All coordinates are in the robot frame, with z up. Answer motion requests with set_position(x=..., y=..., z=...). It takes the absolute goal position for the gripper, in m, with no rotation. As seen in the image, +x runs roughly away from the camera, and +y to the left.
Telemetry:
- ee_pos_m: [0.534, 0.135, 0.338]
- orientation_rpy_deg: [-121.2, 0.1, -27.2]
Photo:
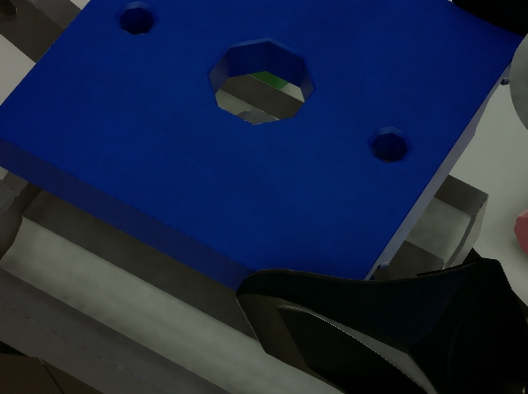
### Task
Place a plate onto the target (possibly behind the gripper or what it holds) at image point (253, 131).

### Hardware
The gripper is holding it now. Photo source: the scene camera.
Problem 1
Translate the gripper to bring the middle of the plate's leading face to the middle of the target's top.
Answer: set_position(x=0.530, y=0.136, z=0.336)
